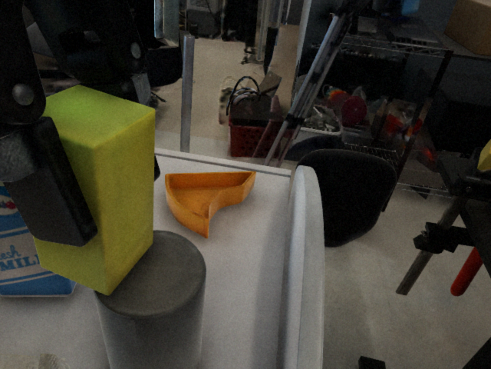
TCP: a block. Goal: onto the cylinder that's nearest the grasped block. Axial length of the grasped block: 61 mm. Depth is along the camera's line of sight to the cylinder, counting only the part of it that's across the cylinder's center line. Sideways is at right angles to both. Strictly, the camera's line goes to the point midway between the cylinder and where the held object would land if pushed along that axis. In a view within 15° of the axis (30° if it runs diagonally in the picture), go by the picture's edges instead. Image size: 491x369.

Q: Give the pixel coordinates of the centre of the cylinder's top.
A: [149, 268]
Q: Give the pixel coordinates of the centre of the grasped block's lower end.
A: [100, 254]
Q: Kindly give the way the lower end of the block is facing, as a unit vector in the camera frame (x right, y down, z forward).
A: [-0.17, 0.80, 0.58]
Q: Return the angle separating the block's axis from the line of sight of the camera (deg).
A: 43 deg
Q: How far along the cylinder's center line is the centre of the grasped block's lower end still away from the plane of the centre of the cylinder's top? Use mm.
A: 2.8 mm
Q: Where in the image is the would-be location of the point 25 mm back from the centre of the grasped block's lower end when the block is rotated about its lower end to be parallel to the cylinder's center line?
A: [90, 205]
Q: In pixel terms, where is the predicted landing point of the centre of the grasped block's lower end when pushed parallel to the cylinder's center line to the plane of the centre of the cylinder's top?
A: [101, 259]
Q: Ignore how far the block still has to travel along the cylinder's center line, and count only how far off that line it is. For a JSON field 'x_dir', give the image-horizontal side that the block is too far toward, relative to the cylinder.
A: left
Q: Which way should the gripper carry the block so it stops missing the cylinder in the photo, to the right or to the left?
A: It should carry it to the right.
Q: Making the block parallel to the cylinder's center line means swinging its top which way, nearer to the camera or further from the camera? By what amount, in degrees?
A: further, 1 deg
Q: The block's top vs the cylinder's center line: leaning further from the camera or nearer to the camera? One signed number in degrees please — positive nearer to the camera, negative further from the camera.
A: +1
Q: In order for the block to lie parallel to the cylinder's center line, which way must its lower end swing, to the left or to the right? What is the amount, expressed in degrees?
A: right, 3 deg
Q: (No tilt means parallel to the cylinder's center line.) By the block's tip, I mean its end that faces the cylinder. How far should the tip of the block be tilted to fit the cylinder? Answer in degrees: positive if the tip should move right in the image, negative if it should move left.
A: +3°
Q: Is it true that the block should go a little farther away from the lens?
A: No
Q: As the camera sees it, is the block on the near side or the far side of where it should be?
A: the far side
